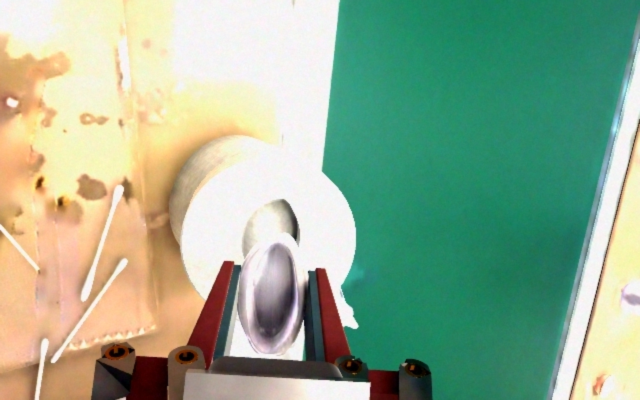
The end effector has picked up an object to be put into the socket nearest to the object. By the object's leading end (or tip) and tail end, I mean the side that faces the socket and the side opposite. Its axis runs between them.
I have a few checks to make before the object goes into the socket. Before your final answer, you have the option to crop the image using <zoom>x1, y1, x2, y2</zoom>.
<zoom>120, 170, 350, 400</zoom>
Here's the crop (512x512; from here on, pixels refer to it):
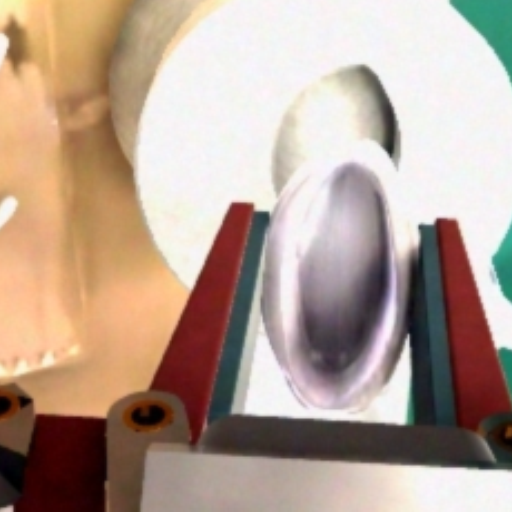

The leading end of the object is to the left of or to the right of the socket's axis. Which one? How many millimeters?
Left, 3.0 mm

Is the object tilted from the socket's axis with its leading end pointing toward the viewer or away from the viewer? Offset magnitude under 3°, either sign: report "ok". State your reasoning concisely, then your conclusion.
If it were straight, the object would be seen about 23° from end-on
It's seen about 16° from end-on
Its tail end leans 23 - 16 = 7° toward the viewer, so its leading end points away from the viewer
Answer: Away

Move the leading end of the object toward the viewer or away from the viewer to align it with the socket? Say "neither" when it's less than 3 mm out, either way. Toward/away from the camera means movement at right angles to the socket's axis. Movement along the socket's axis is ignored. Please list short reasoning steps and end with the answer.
Leading end at (341, 258), socket at (335, 166)
Gap along the axis ≈ 40.9 mm
Pushed straight in, it lands at (326, 187)
Its miss has a component of 19.0 px away from the viewer
Scale that way ≈ 4.15 px/mm
Offset = 19.0 / 4.15 = 4.6 mm
Answer: Toward

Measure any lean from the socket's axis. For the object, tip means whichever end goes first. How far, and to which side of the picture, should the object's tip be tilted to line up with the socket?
4° to the left

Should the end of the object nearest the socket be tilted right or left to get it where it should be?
left

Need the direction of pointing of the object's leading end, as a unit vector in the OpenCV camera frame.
[-0.08, -0.11, 0.99]

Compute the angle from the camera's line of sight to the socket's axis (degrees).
19°

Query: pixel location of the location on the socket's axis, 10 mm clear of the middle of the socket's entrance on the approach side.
(339, 180)
